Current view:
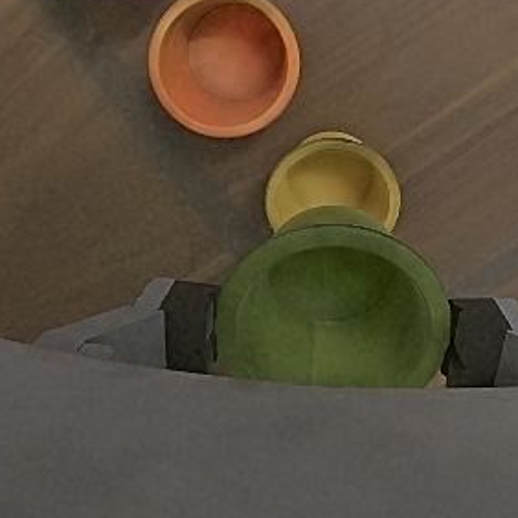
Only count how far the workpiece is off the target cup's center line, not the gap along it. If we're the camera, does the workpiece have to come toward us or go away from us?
away from us

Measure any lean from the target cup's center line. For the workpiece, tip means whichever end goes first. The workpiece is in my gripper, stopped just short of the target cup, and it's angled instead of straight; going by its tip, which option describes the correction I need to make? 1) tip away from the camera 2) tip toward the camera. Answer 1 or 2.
2
